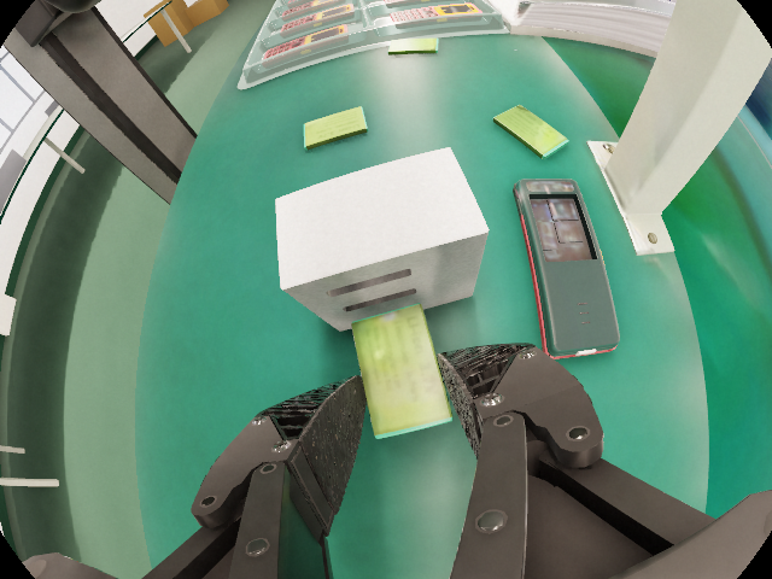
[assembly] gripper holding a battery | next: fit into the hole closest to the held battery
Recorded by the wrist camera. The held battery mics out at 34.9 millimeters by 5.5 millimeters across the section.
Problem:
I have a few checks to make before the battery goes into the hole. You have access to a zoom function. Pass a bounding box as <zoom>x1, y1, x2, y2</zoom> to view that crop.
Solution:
<zoom>260, 220, 500, 460</zoom>
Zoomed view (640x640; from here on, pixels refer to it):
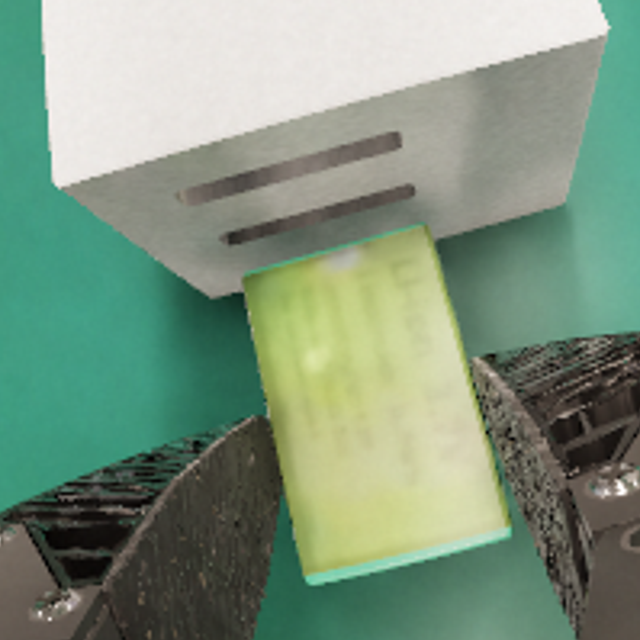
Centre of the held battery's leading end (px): [334, 251]
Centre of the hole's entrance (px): [317, 216]
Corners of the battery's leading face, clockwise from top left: [238, 272], [427, 218], [430, 229], [246, 281]
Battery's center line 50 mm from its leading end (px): [402, 527]
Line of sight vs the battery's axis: 69°
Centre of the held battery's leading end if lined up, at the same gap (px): [325, 253]
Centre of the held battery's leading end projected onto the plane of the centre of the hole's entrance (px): [326, 213]
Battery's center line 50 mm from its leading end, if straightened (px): [400, 528]
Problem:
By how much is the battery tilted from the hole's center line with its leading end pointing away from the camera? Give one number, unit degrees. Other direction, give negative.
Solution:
4
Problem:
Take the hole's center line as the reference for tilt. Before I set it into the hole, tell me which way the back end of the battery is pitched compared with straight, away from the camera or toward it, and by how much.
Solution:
Toward the camera by 4°
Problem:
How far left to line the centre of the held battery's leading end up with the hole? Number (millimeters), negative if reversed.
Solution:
1.7
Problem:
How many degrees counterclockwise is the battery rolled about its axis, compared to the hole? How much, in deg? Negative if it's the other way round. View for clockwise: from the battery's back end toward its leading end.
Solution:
0
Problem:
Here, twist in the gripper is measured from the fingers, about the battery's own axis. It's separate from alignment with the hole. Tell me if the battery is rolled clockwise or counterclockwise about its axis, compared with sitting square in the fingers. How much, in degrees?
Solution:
0°
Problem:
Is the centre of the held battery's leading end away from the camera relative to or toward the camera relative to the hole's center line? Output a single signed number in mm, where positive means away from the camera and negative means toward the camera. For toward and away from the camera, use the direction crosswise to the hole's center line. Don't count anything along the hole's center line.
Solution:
-0.2
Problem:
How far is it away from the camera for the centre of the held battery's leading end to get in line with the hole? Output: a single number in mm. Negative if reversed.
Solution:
0.2
